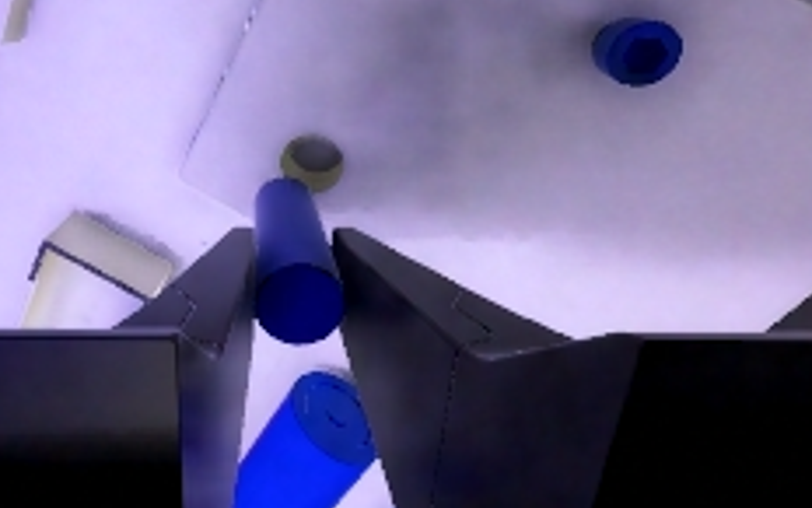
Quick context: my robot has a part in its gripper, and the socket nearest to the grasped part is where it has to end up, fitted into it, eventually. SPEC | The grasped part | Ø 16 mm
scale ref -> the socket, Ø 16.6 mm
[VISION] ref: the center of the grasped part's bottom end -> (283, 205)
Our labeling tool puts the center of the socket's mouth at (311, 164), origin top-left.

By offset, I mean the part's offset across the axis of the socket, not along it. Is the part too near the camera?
No

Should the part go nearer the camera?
Yes

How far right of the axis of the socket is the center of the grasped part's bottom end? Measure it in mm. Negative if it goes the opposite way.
-4

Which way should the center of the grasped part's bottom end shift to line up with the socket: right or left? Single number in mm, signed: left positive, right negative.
-4

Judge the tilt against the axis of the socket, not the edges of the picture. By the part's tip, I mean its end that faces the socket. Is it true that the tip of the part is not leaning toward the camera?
Yes

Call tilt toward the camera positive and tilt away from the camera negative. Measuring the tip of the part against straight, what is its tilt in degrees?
-9°

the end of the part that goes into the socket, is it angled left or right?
left

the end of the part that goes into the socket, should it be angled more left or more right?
right

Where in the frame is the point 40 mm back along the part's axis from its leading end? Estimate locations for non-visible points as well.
(295, 279)

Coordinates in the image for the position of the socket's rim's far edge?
(303, 191)

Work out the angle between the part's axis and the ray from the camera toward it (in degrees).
21 degrees

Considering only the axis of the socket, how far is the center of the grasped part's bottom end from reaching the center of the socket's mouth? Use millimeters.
9 mm

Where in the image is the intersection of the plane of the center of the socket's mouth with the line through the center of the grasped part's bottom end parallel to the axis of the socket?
(288, 191)

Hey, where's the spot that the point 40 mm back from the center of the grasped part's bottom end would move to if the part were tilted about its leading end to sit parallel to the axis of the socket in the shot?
(253, 296)

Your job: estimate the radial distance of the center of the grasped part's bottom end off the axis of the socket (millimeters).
10 mm
